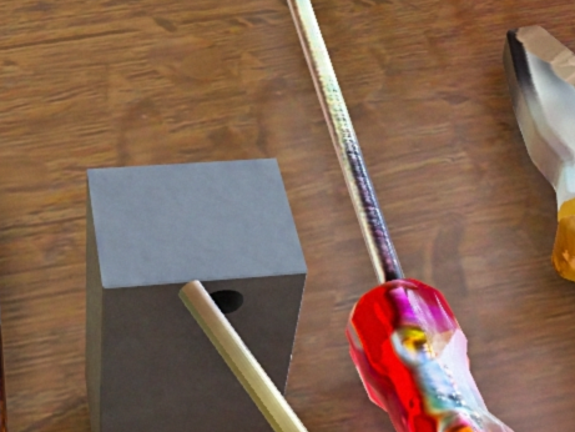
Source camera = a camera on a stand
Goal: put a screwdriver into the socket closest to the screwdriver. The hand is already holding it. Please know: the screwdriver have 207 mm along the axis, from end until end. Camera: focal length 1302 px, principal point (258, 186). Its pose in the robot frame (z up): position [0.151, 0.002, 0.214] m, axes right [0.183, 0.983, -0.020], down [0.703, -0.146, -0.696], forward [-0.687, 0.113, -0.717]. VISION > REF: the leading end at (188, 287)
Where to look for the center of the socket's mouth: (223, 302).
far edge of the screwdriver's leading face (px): (188, 293)
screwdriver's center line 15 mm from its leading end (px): (229, 351)
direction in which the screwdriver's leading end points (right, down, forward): [-0.51, -0.72, 0.47]
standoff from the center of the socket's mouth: 3.1 mm
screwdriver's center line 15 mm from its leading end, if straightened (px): (201, 352)

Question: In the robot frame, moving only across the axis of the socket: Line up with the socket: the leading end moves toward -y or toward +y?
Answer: +y

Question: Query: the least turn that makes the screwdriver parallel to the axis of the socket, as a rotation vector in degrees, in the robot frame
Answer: [0, -10, -20]

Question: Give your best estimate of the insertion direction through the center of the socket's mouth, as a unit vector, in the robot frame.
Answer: [-1.00, 0.00, 0.00]

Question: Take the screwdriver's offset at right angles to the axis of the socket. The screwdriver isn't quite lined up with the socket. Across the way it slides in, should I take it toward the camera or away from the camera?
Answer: away

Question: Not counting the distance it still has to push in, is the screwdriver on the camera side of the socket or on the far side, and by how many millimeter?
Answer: On the camera side, 10.2 mm.

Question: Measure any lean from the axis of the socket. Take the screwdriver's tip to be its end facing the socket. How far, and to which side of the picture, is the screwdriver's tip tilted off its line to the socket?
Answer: 19° to the left

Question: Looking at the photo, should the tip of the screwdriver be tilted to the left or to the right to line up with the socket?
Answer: To the right.

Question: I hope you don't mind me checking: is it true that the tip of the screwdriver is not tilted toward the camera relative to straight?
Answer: No

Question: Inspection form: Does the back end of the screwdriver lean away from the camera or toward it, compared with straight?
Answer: The back end leans 12° away from the camera.

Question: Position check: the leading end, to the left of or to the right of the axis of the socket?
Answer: left

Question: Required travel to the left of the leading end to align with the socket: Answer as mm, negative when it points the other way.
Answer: -5.8
